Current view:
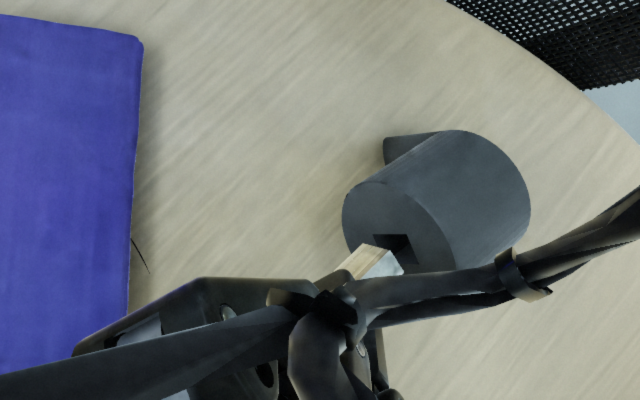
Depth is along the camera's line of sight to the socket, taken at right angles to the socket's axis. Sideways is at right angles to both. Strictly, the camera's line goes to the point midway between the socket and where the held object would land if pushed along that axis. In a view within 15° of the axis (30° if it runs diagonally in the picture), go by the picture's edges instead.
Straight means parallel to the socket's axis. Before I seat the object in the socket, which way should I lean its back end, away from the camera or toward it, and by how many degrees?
Toward the camera, by 13 degrees.
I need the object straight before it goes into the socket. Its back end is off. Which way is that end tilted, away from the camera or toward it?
Away from the camera.
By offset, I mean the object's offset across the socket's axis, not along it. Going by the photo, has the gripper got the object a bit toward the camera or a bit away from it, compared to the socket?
A bit toward the camera, 3 mm.
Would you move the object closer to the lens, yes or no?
No
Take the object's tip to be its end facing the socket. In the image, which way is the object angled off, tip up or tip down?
Tip up
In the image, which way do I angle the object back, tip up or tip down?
Tip down
